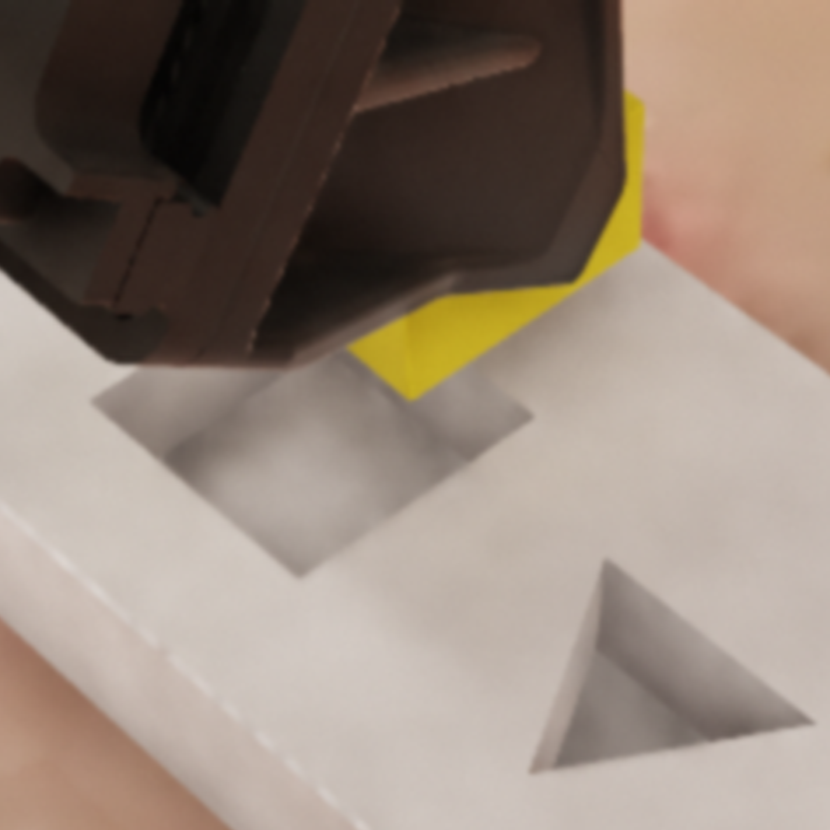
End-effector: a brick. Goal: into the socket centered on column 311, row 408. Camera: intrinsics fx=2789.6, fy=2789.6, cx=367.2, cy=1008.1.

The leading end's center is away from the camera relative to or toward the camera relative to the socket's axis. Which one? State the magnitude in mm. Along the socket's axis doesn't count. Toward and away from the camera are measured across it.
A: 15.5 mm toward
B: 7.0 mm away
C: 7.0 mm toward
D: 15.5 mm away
D
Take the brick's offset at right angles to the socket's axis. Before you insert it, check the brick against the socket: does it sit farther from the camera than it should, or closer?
Farther
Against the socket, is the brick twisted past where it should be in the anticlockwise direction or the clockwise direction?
clockwise
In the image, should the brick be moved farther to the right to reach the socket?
No
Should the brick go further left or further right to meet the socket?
left
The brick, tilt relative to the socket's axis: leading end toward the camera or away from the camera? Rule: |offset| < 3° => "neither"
neither
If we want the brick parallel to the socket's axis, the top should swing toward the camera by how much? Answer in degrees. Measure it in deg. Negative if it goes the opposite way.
-2
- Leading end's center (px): (428, 242)
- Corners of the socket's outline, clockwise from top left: (87, 400), (323, 251), (536, 416), (298, 580)
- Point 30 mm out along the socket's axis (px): (307, 184)
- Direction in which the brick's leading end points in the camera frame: [0.06, 0.51, 0.86]
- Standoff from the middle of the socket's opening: 8.7 mm
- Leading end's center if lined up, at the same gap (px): (310, 347)
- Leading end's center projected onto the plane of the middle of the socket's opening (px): (426, 304)
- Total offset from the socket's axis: 19.7 mm
